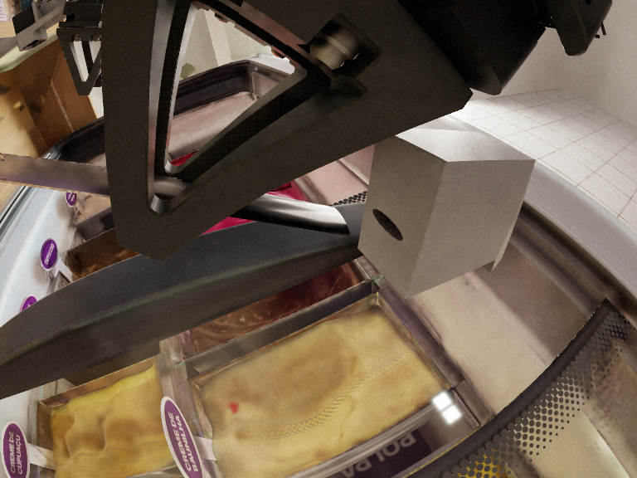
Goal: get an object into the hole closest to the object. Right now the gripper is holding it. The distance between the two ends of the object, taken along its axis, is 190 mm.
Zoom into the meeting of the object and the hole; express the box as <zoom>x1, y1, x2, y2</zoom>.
<zoom>260, 100, 480, 320</zoom>
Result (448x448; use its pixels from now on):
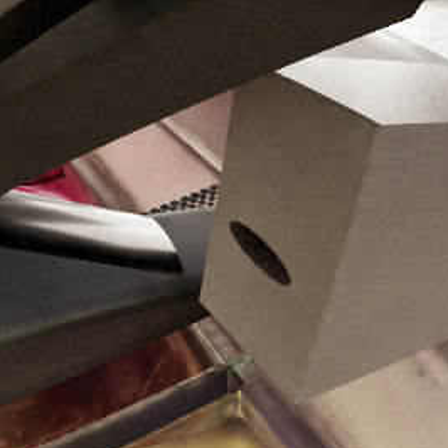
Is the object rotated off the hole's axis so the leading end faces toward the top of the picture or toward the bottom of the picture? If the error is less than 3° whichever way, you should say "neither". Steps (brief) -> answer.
Leading end at [164, 244]
20 mm back along its center line: [42, 222]
If it were straight, that would be at [41, 268]
The difference has a component of 45.2 px toward the top of the picture
At about 7.05 px/mm, that's 45.2 / 7.05 = 6.4 mm
Its tail end leans asin(6.4 / 20) = 19° that way, so its leading end points toward the bottom of the picture
Answer: Down
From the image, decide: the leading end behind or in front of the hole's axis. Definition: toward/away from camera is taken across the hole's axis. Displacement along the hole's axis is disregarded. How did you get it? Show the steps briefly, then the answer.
Leading end at [164, 244], hole at [258, 251]
Gap along the axis ≈ 20.1 mm
Pushed straight in, it lands at [265, 225]
Its miss has a component of 12.1 px toward the viewer
Scale that way ≈ 3.44 px/mm
Offset = 12.1 / 3.44 = 3.5 mm
Answer: In front
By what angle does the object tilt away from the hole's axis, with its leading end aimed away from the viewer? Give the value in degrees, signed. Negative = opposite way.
+3
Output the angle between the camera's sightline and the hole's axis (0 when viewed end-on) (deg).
53°
